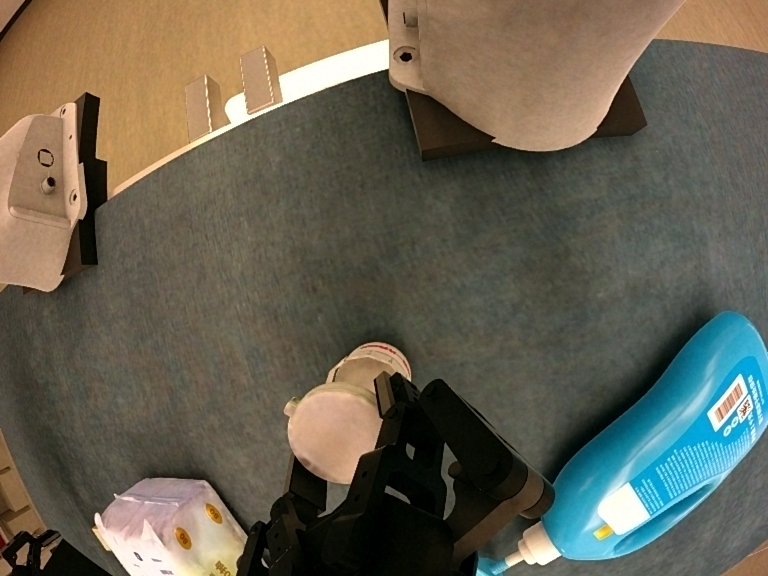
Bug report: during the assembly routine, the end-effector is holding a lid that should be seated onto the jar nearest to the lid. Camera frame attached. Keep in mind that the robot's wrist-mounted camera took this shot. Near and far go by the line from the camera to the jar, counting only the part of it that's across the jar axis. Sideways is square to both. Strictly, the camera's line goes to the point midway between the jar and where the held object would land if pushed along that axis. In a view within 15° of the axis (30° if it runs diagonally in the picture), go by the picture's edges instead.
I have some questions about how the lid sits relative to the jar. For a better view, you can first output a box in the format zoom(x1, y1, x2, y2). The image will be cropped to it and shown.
zoom(240, 310, 440, 510)
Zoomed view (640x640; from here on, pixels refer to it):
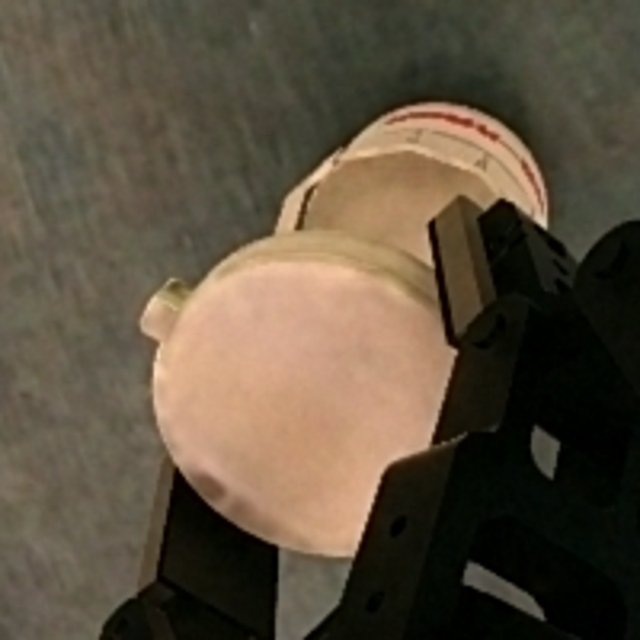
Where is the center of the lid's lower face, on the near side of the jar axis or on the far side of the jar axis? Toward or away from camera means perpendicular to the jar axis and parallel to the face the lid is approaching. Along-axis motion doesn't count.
far side
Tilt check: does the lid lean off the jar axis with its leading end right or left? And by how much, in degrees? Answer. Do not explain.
left, 1°
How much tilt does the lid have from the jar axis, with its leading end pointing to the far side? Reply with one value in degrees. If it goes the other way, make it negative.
2
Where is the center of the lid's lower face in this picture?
(333, 380)
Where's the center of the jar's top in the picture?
(402, 278)
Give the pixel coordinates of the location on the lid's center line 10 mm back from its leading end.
(320, 407)
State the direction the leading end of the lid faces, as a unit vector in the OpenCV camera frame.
[0.10, -0.04, 0.99]
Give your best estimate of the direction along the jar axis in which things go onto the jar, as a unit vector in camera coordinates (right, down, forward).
[0.13, -0.06, 0.99]
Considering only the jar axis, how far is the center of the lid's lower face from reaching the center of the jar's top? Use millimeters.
28 mm
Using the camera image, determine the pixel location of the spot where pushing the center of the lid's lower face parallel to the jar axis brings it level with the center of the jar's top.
(368, 316)
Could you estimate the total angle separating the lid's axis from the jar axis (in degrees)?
2°
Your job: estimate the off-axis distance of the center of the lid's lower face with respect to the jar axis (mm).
10 mm
